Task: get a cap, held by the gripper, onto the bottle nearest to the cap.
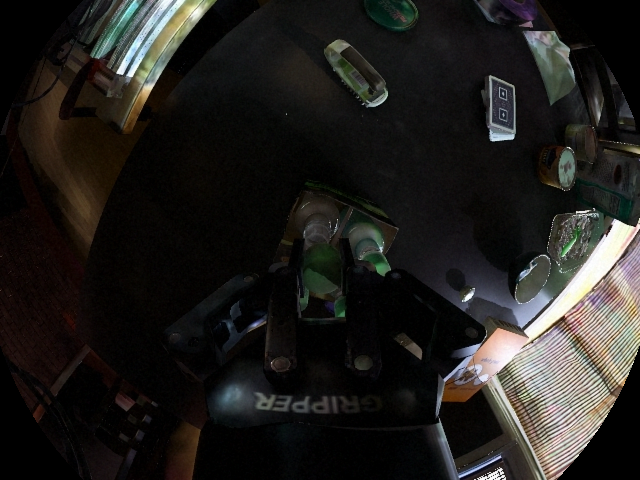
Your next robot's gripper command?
Tilt the cap's back end 4 degrees closer to the camera, pivoting on its leading end. Shift the cap 4 mm left and 2 mm farther from the camera. Then slide it straight on.
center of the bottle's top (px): [316, 244]
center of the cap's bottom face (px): [322, 258]
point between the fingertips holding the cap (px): [321, 251]
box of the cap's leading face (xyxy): [303, 242, 340, 274]
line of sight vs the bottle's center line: 23 degrees
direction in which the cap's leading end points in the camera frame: [0.00, -0.44, 0.90]
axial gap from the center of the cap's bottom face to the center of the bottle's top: 29 mm
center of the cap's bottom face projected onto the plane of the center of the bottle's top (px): [321, 242]
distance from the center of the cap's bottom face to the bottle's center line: 5 mm
